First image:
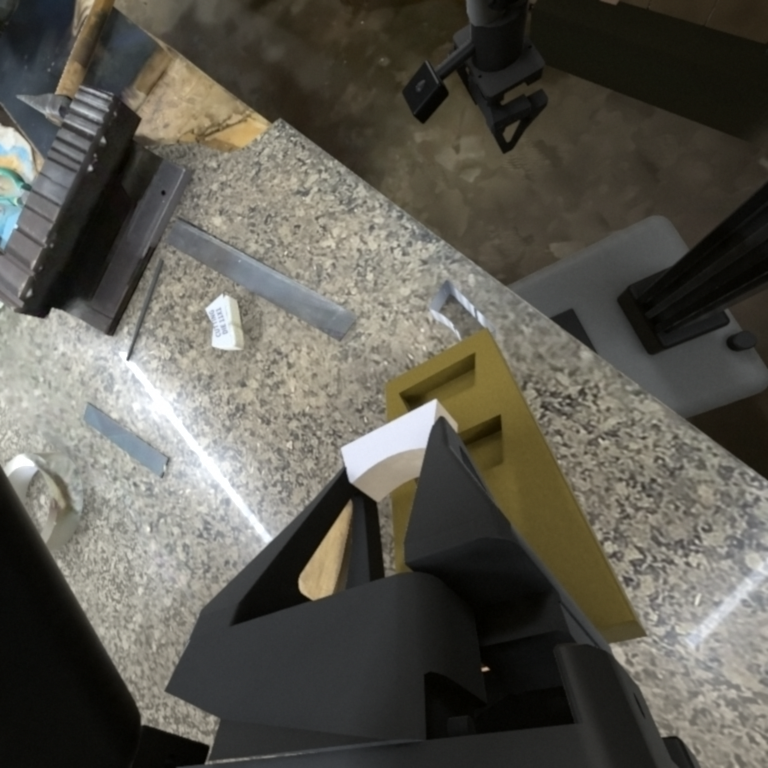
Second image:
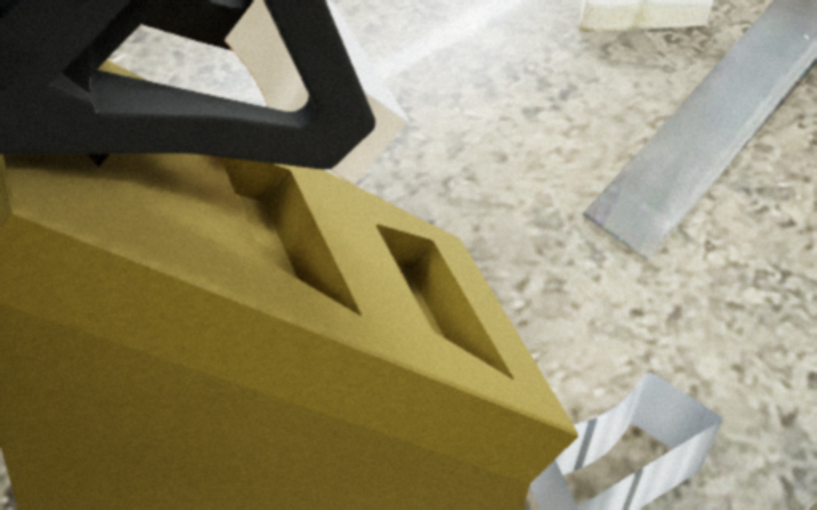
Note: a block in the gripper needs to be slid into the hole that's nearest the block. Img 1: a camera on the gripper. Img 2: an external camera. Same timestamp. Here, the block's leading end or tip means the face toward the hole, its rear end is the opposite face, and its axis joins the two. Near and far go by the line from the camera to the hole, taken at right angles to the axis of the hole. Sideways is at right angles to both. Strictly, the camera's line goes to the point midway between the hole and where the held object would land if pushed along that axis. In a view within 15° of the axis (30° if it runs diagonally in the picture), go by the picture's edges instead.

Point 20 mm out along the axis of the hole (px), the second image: (339, 152)
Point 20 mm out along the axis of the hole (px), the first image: (433, 433)
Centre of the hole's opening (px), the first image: (455, 457)
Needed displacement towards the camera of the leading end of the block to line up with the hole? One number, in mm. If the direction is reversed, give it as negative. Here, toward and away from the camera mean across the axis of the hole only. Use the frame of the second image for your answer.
+4.4
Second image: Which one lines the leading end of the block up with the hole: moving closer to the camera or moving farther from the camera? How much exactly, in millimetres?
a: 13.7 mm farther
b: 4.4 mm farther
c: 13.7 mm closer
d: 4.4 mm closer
d
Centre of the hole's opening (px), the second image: (282, 219)
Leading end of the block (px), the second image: (283, 102)
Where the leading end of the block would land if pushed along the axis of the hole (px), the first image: (434, 486)
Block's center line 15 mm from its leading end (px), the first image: (391, 447)
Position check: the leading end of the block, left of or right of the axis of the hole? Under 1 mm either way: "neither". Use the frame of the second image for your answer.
Left
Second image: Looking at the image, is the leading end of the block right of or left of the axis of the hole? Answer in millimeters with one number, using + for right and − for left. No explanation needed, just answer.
-16.0
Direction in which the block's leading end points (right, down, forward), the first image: [0.58, 0.61, 0.54]
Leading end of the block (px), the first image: (411, 465)
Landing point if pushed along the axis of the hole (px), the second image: (230, 167)
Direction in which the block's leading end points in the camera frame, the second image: [-0.63, 0.71, 0.32]
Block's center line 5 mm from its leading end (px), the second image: (297, 84)
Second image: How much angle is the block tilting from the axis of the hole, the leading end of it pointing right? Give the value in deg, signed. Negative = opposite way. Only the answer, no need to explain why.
+1
